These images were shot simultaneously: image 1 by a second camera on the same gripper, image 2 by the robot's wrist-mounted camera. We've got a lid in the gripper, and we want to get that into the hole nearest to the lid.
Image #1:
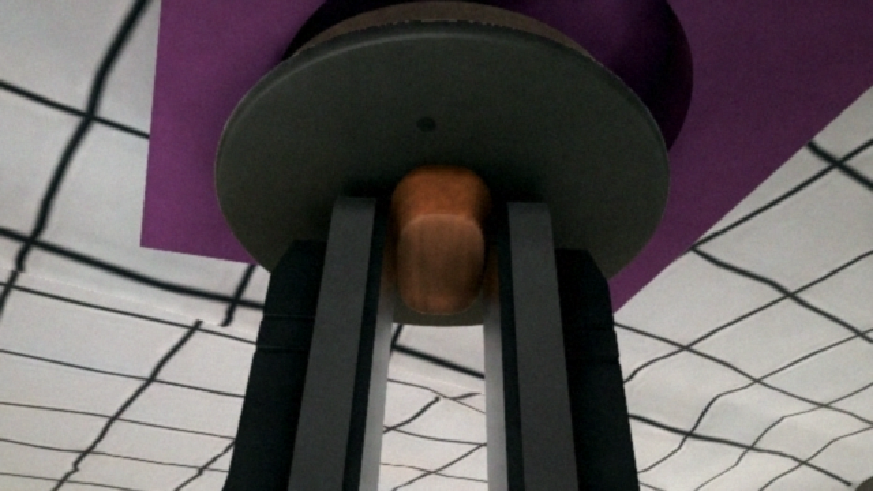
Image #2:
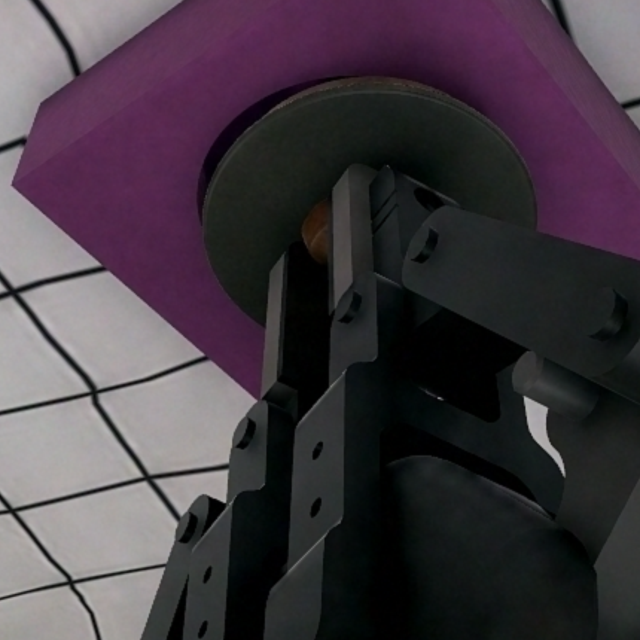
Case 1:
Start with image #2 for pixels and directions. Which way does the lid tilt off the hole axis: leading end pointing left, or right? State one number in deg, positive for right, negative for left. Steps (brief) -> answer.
Leading end at [365, 196]
10 mm back along its center line: [367, 227]
If it were straight, that would be at [364, 230]
The difference has a component of 2.9 px right
At about 5.52 px/mm, that's 2.9 / 5.52 = 0.5 mm
Its rear end leans asin(0.5 / 10) = 3° that way, so its leading end points left
So: -3

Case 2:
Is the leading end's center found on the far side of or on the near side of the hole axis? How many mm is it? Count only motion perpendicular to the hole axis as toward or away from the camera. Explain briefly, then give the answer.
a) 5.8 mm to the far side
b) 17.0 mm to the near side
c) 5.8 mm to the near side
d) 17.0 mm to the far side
Image #2: leading end at [365, 196], hole at [353, 208]
Image #1: leading end at [442, 155], hole at [481, 132]
Let g be the gap along the axis, d the offset away from image #2's camera, and s the offset to the right in image #2
s ≈ 2.2 mm
In image #2 it looks -2.4 mm out along the axis: 0.64 g + 0.77 d - 0.01 s = -2.4
In image #1 it looks 2.4 mm out along the axis: 0.71 g - 0.26 d - 0.65 s = 2.4
Solving: g = 3.3 mm, d = -5.8 mm
So: c

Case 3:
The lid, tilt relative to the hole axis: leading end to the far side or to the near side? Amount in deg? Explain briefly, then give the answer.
Leading end at [365, 196]
10 mm back along its center line: [367, 227]
If it were straight, that would be at [364, 230]
The difference has a component of 2.8 px to the near side
At about 4.17 px/mm, that's 2.8 / 4.17 = 0.7 mm
Its rear end leans asin(0.7 / 10) = 4° that way, so its leading end points to the far side
So: far side, 4°
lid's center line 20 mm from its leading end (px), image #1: [440, 267]
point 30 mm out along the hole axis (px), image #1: [507, 305]
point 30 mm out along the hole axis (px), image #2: [350, 317]
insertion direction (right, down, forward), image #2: [0.10, -0.66, 0.74]
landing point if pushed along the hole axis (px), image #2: [365, 185]
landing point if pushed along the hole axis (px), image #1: [440, 139]

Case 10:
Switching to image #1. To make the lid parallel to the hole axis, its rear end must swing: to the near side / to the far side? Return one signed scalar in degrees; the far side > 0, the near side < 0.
1

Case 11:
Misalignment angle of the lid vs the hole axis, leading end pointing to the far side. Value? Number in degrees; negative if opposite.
1
